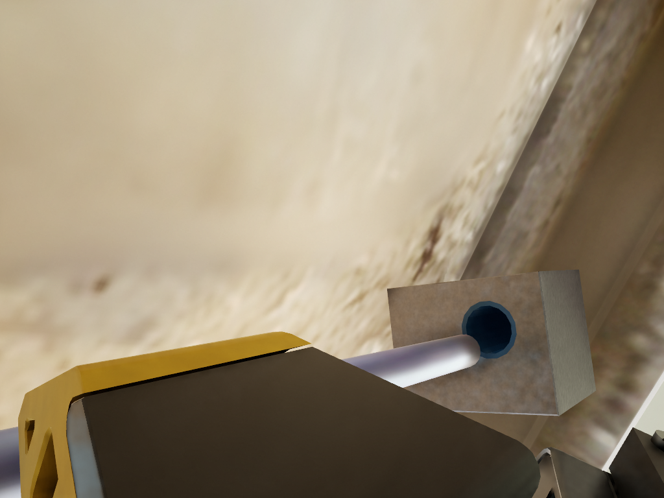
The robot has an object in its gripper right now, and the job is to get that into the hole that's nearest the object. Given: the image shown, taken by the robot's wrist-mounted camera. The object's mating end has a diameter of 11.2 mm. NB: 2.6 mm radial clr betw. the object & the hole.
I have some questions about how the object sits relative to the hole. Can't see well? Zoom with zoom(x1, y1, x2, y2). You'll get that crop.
zoom(390, 270, 540, 420)
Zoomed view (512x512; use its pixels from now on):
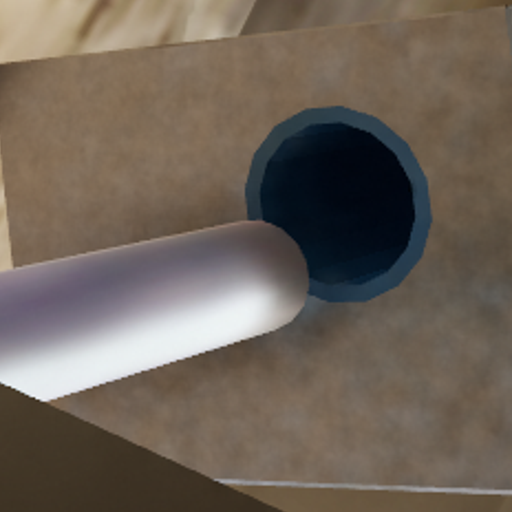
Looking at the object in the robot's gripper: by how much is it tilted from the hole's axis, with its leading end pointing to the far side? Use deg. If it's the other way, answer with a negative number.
-0.3
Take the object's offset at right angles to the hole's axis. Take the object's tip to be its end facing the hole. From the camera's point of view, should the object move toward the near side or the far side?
Toward the near side.
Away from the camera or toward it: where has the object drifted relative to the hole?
Away from it
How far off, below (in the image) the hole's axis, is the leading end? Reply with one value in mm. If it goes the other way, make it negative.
4.9
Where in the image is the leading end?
[257, 275]
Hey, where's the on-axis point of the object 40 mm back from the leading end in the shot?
[52, 328]
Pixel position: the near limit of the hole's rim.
[411, 183]
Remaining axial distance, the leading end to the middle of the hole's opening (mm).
1.7 mm
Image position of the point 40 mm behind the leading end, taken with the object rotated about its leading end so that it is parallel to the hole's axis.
[55, 331]
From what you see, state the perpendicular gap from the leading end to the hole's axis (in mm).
10.9 mm
